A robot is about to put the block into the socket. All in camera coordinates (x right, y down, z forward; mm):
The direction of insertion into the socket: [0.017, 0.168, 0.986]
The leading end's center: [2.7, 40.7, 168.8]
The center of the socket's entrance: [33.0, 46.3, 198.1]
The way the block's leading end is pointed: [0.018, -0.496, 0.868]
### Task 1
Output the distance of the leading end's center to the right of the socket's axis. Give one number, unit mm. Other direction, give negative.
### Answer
-29.9
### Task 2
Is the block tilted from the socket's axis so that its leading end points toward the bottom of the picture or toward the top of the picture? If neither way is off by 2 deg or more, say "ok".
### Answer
Up
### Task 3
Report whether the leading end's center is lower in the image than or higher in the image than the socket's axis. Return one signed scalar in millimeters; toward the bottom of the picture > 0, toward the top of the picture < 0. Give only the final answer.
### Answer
-0.6
